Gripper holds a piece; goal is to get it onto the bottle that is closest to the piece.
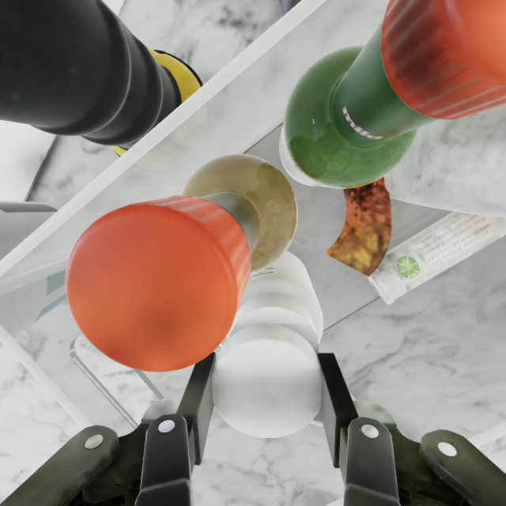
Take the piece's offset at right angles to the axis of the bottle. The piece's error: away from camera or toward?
Away from the camera.

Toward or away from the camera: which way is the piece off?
Away from the camera

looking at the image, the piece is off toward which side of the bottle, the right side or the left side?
the left side

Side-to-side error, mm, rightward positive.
-2.4 mm

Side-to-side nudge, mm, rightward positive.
2.4 mm

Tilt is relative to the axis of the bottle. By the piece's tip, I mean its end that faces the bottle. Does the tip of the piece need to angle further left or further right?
Further right
